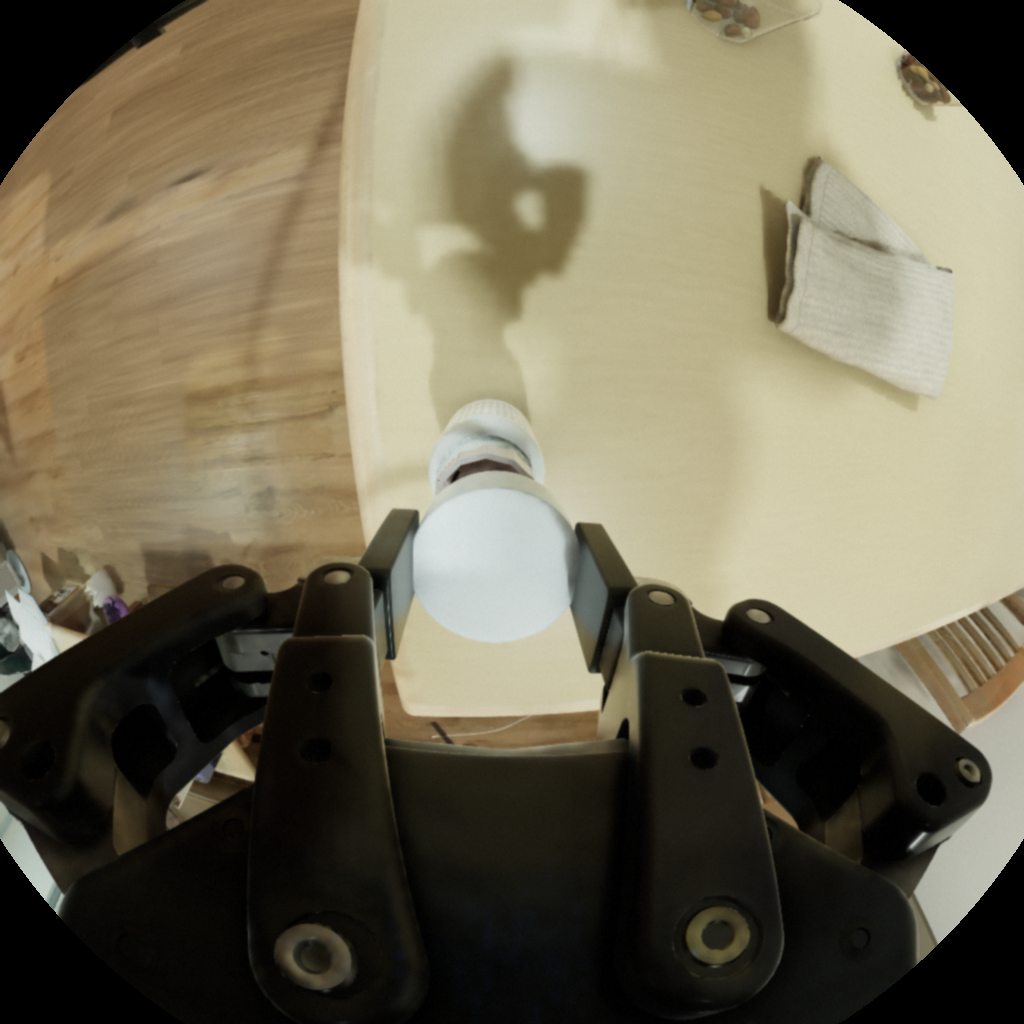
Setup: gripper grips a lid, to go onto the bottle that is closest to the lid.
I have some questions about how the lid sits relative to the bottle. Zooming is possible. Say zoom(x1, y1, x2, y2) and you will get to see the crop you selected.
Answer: zoom(370, 330, 670, 630)
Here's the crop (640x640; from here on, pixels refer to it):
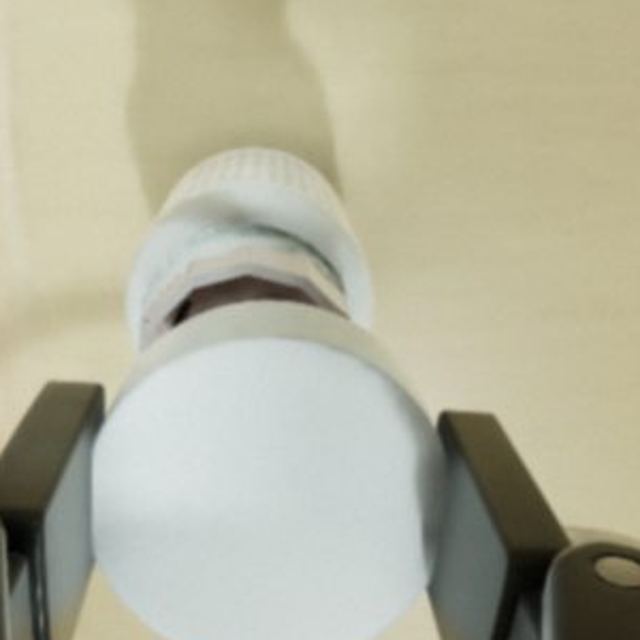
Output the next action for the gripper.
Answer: Swing the lid's tail end 4.3 deg further from the camera, pivoting on its leading end. Shift the lid 3.2 mm to the left. Then slide it straight on.
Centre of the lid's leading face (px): (268, 461)
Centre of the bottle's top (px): (248, 374)
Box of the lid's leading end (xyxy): [104, 299, 431, 601]
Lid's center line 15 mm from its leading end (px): (268, 511)
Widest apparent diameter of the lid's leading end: 327 px
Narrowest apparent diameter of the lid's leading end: 300 px
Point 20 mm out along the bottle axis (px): (246, 426)
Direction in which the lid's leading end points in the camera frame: [-0.03, -0.32, 0.95]
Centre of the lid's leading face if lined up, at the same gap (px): (244, 460)
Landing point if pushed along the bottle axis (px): (268, 375)
